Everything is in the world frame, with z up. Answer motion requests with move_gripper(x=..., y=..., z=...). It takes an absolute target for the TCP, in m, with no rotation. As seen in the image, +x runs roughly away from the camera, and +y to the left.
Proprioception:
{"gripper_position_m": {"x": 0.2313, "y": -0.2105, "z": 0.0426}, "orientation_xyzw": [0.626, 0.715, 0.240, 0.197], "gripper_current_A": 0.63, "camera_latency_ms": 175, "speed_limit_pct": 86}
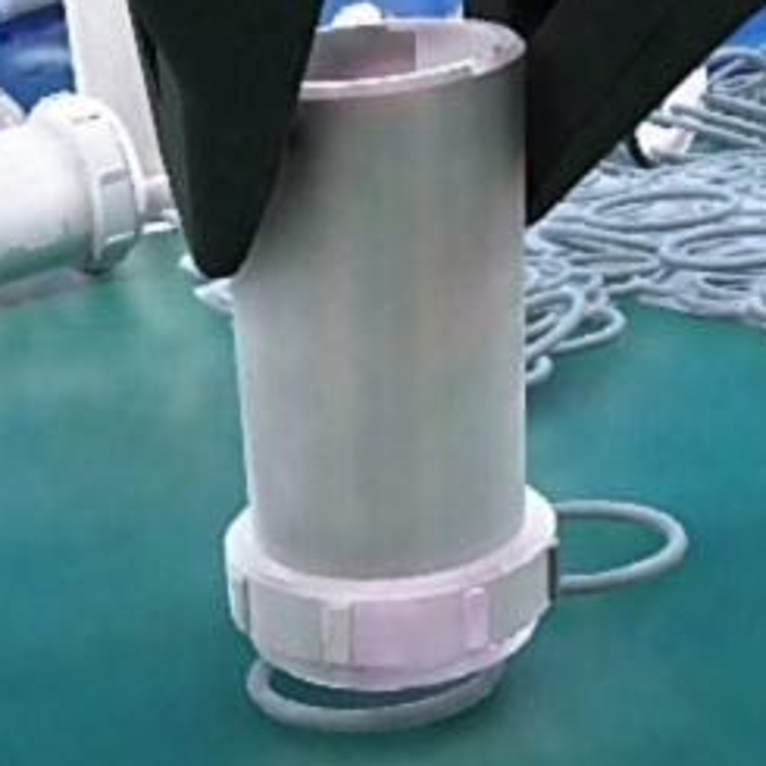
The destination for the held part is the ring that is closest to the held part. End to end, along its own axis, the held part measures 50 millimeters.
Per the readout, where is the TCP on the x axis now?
0.2313 m
